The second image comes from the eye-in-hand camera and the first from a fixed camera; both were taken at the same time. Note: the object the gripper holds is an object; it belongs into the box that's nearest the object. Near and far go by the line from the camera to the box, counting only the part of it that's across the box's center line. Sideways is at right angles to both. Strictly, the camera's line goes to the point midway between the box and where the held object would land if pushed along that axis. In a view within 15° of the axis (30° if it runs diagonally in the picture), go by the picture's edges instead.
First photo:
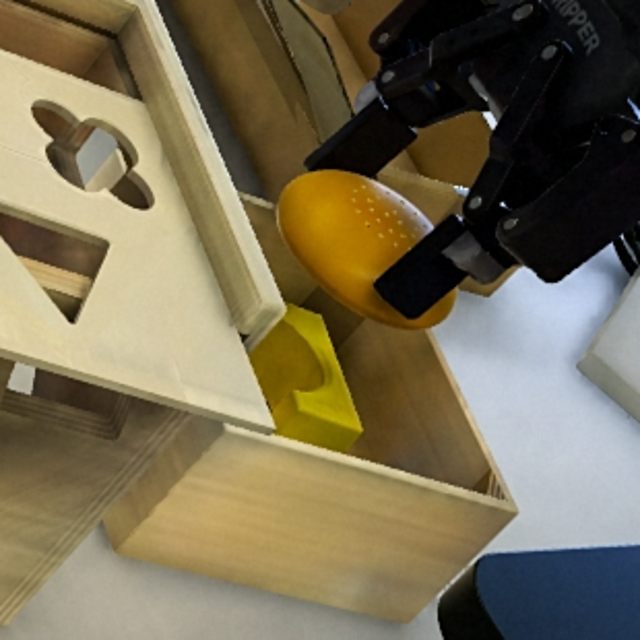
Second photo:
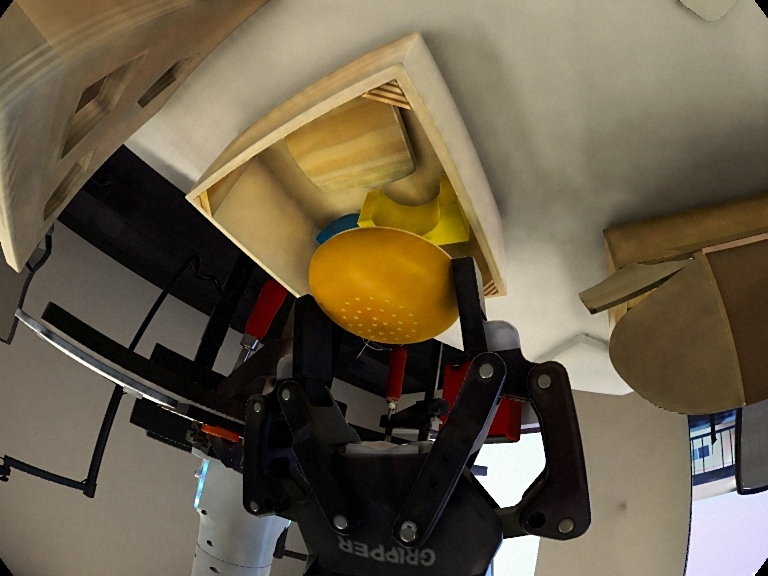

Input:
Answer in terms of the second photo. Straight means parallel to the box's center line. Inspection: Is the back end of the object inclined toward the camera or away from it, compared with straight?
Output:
The back end is inclined 4° toward the camera.

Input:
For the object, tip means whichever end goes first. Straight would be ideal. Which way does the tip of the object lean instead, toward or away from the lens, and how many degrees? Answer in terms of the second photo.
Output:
Away from the lens, 4°

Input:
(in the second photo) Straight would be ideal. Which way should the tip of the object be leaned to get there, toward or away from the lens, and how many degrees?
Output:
Toward the lens, 4°

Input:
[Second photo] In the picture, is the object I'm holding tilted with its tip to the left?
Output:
No

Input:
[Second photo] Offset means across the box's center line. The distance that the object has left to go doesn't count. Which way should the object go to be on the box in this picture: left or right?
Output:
left
